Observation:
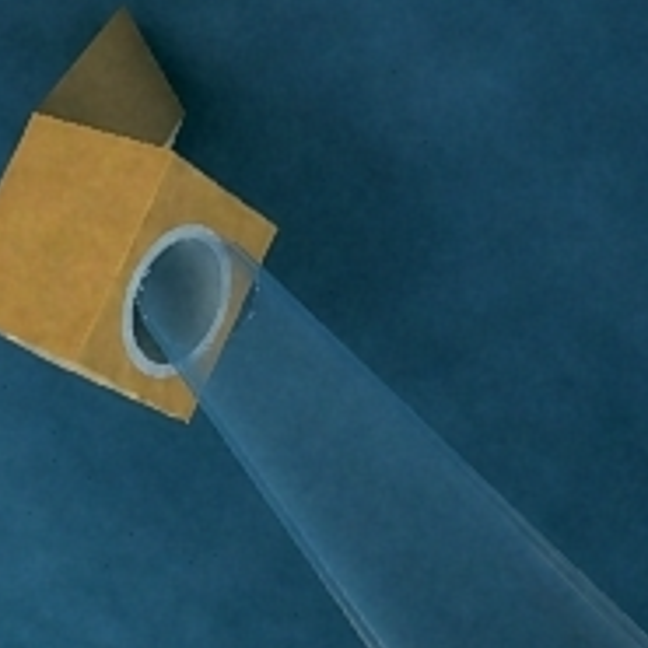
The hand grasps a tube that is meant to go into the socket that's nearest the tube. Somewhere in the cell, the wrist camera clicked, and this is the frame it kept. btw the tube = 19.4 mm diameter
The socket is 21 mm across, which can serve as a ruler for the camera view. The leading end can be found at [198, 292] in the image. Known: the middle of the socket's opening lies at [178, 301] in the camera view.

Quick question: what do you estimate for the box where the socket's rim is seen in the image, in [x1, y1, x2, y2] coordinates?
[132, 238, 222, 363]

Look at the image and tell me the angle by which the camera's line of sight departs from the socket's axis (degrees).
52

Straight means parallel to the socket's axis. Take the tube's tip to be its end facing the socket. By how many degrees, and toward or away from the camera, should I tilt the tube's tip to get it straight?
33 degrees, toward the camera.

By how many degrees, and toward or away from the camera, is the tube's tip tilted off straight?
33 degrees, away from the camera.

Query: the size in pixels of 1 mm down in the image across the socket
6.3

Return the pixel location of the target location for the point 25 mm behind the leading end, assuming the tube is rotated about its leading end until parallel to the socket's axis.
[333, 341]

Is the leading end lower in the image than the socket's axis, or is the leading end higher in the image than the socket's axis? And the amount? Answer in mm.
2.4 mm higher

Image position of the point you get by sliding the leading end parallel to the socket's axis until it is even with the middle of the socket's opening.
[170, 282]

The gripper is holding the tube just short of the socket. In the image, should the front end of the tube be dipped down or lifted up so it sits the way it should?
down

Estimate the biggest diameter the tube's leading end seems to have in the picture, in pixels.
126

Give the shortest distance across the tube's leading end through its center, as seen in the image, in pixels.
117

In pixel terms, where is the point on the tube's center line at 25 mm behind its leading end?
[244, 346]

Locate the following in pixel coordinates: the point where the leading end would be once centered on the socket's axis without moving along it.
[206, 312]

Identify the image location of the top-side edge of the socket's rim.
[200, 239]

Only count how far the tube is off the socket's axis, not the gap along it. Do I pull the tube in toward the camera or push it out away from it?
Push it out away from the camera, 3.5 mm.

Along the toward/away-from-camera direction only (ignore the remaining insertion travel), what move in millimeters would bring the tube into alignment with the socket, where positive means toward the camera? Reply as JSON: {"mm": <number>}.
{"mm": -3.5}

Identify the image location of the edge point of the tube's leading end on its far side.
[251, 320]
